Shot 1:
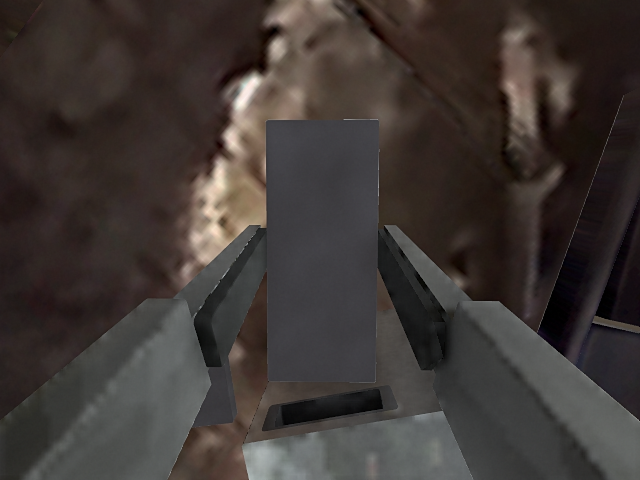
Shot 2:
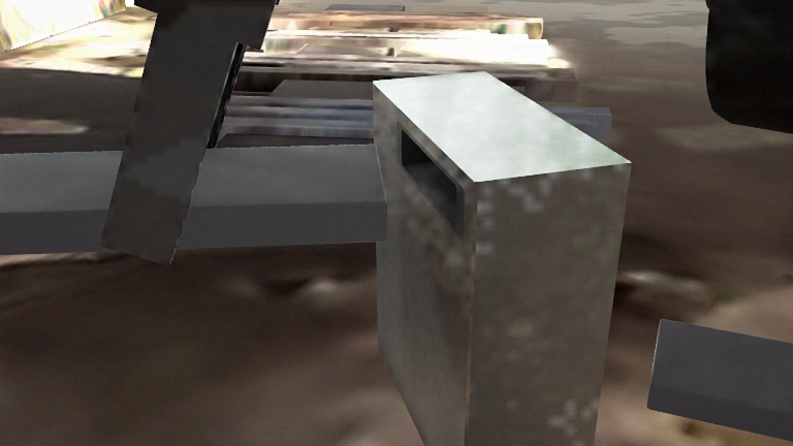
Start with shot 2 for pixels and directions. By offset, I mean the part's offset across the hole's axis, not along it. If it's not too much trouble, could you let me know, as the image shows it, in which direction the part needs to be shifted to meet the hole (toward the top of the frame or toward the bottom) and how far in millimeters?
Toward the top of the frame, 2 mm

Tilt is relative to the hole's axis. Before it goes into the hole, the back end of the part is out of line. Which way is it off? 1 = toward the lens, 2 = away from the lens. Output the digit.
2

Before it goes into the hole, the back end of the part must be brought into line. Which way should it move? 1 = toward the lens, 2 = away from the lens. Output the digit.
1

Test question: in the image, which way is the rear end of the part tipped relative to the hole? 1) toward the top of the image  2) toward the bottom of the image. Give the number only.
1

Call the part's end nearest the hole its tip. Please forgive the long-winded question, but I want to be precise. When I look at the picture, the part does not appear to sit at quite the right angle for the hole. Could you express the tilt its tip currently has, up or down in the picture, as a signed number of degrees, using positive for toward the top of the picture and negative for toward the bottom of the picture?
-5.2°
